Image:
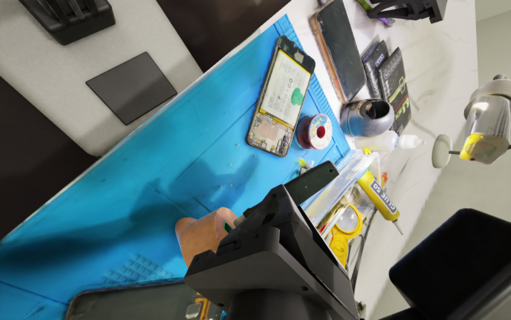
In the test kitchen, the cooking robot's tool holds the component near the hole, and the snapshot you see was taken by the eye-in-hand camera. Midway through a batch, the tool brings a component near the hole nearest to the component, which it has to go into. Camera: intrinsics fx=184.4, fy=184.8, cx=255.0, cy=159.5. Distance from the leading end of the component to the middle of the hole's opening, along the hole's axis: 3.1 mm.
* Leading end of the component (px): (237, 229)
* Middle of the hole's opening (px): (232, 233)
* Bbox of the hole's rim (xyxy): [224, 221, 239, 244]
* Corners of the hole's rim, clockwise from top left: (225, 221), (239, 236), (239, 244), (224, 229)
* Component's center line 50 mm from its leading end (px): (275, 205)
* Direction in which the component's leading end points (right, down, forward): [-0.80, 0.57, 0.19]
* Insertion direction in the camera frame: [-0.85, 0.49, 0.21]
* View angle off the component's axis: 63.3°
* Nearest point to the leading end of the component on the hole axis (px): (235, 231)
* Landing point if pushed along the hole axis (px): (235, 230)
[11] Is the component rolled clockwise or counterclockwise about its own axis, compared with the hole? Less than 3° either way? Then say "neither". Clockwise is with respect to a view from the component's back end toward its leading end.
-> Clockwise
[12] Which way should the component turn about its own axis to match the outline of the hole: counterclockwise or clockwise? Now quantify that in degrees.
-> Counterclockwise, 22.2°
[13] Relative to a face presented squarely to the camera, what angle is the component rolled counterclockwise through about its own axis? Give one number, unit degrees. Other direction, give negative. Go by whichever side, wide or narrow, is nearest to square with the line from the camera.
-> 17.0
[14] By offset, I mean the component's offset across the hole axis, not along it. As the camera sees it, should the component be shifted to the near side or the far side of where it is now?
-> the near side
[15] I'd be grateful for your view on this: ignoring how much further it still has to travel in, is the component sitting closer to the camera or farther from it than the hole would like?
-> farther
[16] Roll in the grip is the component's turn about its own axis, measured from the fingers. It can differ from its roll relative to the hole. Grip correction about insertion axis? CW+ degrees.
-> -16.3°
